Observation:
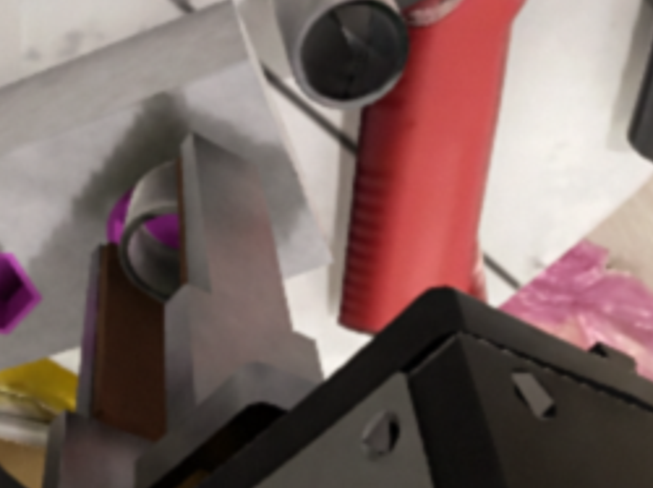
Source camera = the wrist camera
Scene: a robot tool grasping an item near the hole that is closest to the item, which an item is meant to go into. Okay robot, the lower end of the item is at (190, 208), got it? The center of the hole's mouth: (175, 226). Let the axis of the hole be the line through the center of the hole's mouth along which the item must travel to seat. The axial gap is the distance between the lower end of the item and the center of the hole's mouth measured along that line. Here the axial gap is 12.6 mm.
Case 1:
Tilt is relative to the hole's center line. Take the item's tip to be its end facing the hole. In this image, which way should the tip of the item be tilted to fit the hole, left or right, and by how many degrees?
Left, 12 degrees

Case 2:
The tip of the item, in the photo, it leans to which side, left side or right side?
right

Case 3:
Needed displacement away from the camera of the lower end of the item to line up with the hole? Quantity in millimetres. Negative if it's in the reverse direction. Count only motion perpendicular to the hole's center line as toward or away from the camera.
14.4

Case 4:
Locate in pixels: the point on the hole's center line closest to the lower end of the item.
(179, 260)

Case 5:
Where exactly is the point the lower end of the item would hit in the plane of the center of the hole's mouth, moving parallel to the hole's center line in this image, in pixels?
(186, 175)

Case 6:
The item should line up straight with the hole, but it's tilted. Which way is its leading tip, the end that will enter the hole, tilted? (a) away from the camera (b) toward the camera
a

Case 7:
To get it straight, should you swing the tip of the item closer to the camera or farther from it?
closer

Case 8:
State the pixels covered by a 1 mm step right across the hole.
4.3

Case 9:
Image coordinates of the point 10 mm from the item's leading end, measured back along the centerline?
(183, 235)

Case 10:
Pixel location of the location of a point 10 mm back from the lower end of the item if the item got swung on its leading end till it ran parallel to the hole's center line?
(194, 238)

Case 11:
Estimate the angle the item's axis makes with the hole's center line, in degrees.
13
